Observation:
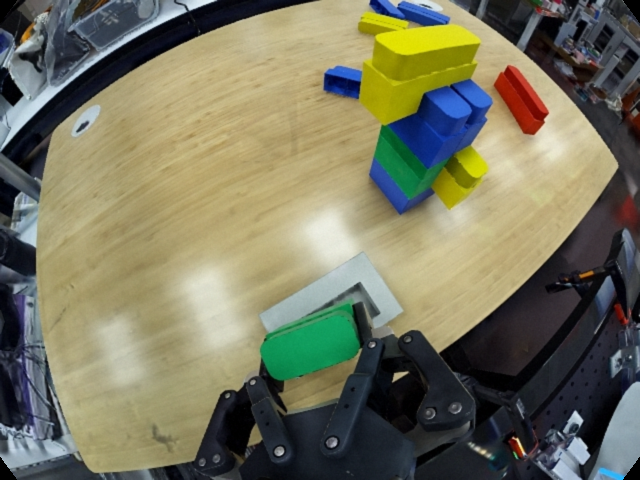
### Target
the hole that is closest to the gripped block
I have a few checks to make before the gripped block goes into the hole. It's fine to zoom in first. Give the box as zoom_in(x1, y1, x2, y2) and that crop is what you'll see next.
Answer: zoom_in(260, 220, 430, 390)
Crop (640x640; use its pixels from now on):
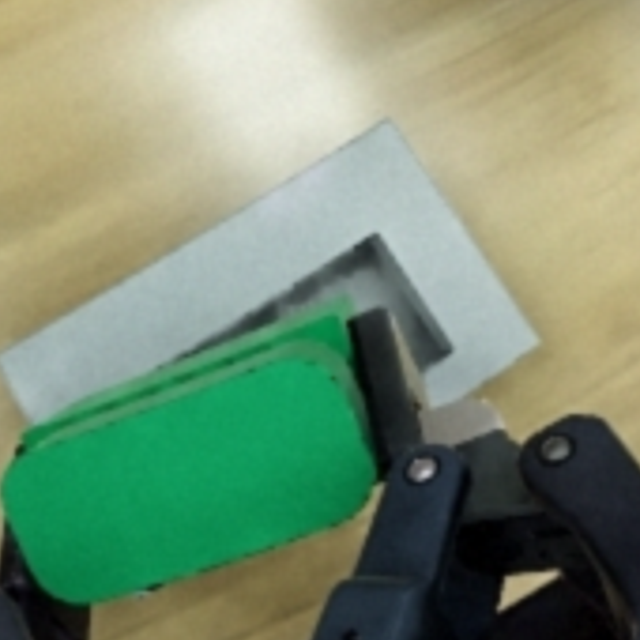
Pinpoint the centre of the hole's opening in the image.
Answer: (298, 366)
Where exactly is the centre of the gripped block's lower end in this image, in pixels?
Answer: (239, 414)
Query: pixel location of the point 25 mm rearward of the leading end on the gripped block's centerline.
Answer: (217, 442)
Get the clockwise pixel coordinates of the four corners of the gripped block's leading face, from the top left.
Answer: (81, 397), (348, 292), (405, 426), (136, 524)
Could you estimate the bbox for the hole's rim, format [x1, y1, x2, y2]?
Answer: [137, 230, 456, 503]
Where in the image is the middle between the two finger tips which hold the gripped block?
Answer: (212, 405)
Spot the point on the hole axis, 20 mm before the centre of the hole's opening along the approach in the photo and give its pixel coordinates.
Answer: (303, 363)
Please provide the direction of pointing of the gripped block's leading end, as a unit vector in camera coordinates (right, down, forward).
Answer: [0.17, 0.12, 0.98]
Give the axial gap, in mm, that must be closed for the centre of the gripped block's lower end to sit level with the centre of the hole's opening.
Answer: Can't tell exactly from nearly end-on: probably 0 to 21 mm. A look from the side would help.
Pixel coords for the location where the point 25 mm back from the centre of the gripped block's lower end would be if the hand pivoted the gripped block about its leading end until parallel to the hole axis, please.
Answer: (238, 416)
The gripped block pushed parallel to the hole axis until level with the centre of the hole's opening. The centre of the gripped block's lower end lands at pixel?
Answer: (239, 413)
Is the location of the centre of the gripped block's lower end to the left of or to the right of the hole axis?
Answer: left
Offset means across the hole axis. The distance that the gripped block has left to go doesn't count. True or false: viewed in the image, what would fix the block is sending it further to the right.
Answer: True
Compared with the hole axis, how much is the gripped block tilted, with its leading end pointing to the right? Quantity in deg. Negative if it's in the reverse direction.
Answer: 9
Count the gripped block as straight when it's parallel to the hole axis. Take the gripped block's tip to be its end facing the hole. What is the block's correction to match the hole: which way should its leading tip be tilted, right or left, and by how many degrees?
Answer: Left, 9 degrees
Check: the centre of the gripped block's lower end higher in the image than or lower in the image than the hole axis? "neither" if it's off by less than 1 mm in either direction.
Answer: lower
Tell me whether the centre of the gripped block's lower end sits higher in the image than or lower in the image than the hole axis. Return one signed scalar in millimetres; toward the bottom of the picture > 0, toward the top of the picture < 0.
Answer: 10.8
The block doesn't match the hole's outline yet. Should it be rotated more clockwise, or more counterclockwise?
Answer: It should be rotated more counterclockwise.
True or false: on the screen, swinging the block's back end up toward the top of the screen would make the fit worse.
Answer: False
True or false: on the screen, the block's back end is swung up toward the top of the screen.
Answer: False
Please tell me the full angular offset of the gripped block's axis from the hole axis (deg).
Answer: 14°
